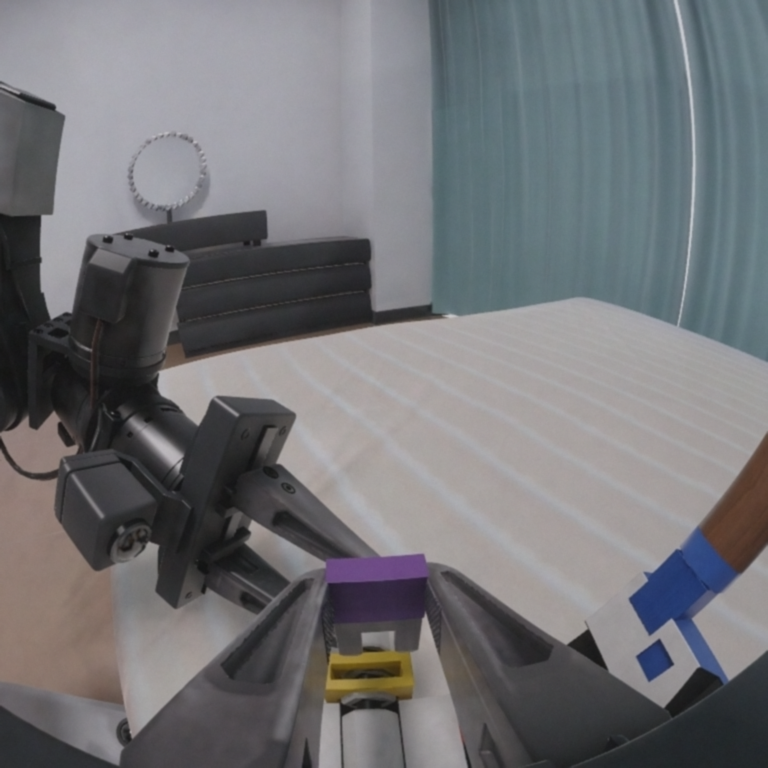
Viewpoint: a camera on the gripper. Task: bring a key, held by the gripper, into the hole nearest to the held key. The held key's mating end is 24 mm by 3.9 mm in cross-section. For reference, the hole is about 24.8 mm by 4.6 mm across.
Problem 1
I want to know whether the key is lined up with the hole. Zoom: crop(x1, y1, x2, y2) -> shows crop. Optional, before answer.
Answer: crop(280, 540, 440, 700)
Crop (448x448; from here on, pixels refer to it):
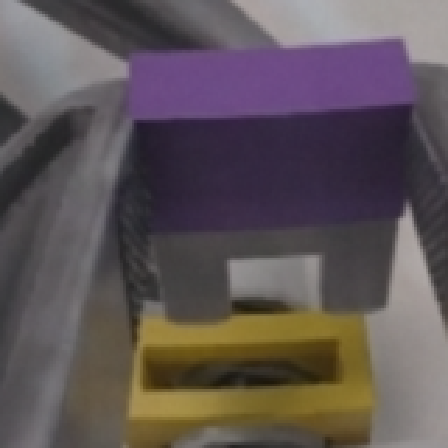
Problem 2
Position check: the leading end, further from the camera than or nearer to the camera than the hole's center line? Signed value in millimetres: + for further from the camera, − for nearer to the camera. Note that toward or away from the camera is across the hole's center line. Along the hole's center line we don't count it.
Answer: -0.6
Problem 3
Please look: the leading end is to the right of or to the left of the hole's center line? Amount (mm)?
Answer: right, 4.6 mm
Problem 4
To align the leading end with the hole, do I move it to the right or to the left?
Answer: left
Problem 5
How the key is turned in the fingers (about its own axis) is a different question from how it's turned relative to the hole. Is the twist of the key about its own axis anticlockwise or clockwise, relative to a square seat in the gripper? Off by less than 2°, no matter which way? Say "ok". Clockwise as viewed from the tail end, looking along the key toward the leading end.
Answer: ok
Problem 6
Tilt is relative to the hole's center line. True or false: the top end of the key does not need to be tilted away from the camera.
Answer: True
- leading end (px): (276, 315)
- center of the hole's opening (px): (241, 366)
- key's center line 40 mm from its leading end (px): (270, 97)
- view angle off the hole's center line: 21°
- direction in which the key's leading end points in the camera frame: [0.00, 0.94, 0.35]
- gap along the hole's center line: 17.8 mm
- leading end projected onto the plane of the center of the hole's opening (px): (278, 368)
